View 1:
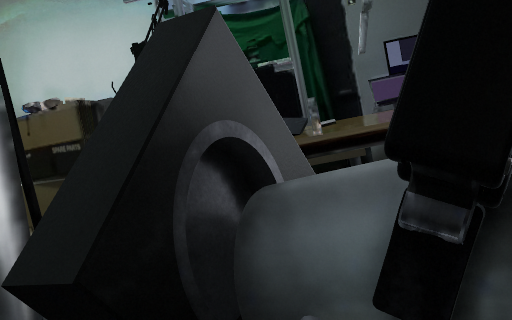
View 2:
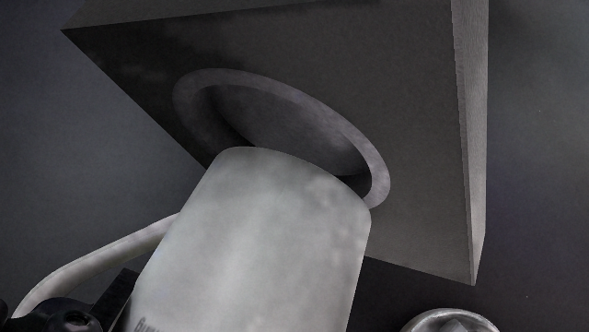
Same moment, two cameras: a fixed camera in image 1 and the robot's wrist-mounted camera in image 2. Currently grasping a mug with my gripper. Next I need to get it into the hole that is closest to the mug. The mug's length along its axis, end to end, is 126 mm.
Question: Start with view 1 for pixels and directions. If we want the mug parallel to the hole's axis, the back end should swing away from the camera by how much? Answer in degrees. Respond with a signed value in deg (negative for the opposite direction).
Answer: -0.9

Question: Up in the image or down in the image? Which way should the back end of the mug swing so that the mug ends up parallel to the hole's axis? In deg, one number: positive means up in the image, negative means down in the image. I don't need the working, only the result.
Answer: -1.0

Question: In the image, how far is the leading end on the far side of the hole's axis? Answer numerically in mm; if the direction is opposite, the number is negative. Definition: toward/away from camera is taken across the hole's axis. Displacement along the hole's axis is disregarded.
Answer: 19

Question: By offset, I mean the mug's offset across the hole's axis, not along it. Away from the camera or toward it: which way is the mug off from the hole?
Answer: away

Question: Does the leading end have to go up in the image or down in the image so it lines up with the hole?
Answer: up

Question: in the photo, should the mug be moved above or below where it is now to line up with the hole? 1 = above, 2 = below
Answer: 1
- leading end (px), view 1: (277, 273)
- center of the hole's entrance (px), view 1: (244, 231)
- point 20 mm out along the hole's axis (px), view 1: (290, 228)
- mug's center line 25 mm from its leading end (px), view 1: (335, 269)
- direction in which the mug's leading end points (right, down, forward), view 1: [-0.87, 0.15, 0.47]
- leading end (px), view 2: (292, 193)
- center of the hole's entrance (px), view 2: (278, 154)
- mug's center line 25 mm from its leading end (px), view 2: (270, 247)
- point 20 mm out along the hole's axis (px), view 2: (255, 200)
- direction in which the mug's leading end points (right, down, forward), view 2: [0.36, -0.84, 0.41]
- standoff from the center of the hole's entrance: 3 mm
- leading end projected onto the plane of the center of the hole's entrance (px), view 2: (295, 186)
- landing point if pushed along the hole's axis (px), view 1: (270, 273)

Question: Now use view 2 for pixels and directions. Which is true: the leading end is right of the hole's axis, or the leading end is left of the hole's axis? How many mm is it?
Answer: 12 mm right

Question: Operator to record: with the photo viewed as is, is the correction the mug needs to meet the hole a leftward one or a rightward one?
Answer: Leftward

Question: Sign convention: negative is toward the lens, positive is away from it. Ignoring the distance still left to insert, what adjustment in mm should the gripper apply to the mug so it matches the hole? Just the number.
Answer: -22

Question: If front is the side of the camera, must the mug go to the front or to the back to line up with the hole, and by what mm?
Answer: To the front, 22 mm.
